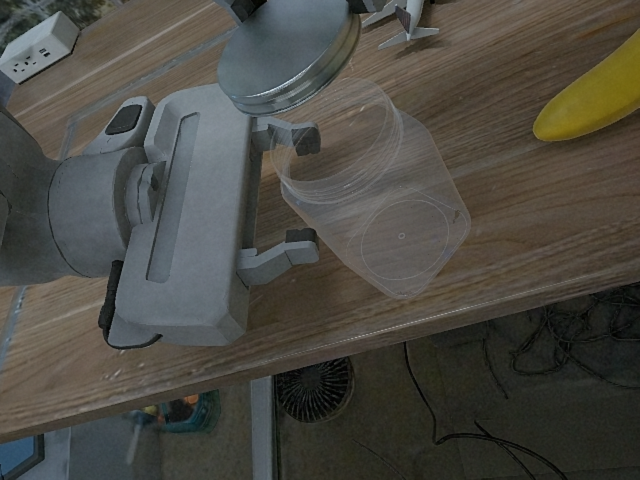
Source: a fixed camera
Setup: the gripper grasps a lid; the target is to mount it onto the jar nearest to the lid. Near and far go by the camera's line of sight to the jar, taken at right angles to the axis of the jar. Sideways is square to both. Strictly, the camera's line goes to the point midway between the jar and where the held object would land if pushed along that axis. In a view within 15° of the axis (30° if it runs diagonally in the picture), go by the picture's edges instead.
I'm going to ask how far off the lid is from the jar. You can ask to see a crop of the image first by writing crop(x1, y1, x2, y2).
crop(190, 0, 500, 310)
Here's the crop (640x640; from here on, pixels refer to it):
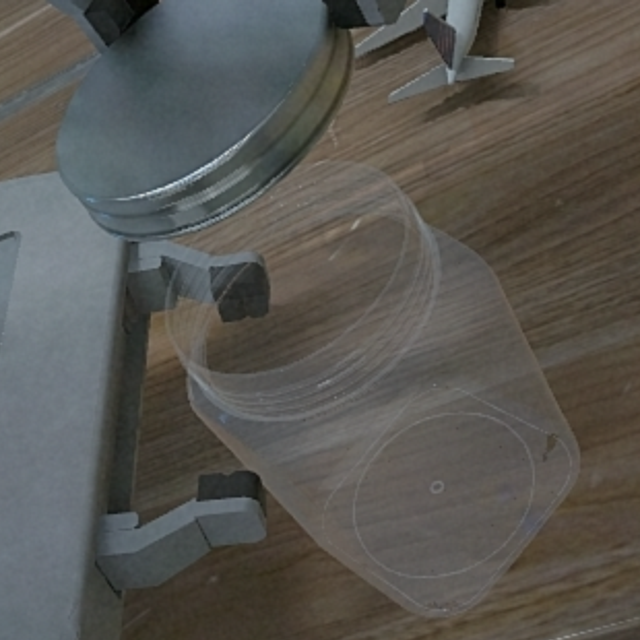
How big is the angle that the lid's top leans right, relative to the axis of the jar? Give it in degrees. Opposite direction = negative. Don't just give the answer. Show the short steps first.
Lower end at (212, 118)
10 mm back along its center line: (192, 90)
If it were straight, that would be at (193, 89)
The difference has a component of 0.9 px left
At about 3.9 px/mm, that's 0.9 / 3.9 = 0.2 mm
Its top leans asin(0.2 / 10) = 1° that way, so its lower end points right
=> -1
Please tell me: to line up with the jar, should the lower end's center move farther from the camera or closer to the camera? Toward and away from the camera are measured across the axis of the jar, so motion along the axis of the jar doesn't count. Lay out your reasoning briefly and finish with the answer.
Lower end at (212, 118), jar at (281, 264)
Gap along the axis ≈ 34.1 mm
Pushed straight on, it lands at (271, 206)
Its miss has a component of 52.4 px farther from the camera
Scale that way ≈ 2.19 px/mm
Offset = 52.4 / 2.19 = 23.9 mm
=> Closer
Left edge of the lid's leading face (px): (90, 214)
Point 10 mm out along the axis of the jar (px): (264, 240)
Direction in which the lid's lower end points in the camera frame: [0.48, 0.48, 0.73]
